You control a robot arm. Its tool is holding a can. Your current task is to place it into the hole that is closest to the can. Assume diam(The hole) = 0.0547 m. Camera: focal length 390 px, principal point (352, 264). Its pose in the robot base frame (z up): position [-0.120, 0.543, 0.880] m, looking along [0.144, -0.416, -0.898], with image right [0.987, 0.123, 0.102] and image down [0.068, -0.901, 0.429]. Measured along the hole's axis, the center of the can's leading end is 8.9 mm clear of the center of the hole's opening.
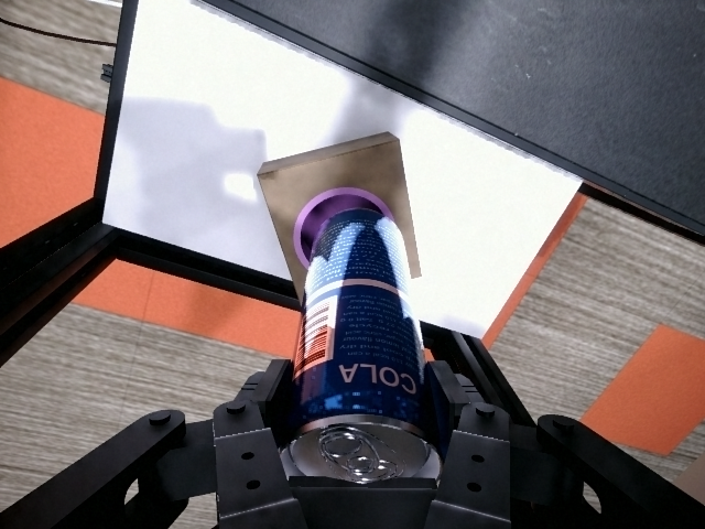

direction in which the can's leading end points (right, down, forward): [0.01, -0.57, 0.82]
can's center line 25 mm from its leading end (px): (358, 267)
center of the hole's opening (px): (345, 238)
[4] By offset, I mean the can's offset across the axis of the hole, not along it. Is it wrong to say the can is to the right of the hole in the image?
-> No
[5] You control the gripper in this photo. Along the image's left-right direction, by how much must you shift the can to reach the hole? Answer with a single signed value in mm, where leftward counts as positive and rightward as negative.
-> +7 mm
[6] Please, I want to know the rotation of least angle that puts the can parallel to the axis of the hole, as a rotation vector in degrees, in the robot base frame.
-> [-10, 5, 0]
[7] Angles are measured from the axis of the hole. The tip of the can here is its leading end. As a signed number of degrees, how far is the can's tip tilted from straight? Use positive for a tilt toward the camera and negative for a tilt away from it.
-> +7.6°
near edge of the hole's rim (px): (333, 195)
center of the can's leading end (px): (358, 242)
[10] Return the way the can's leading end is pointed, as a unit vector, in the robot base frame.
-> [0.09, 0.17, -0.98]
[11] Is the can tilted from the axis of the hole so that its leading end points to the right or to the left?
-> right
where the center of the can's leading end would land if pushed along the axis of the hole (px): (356, 237)
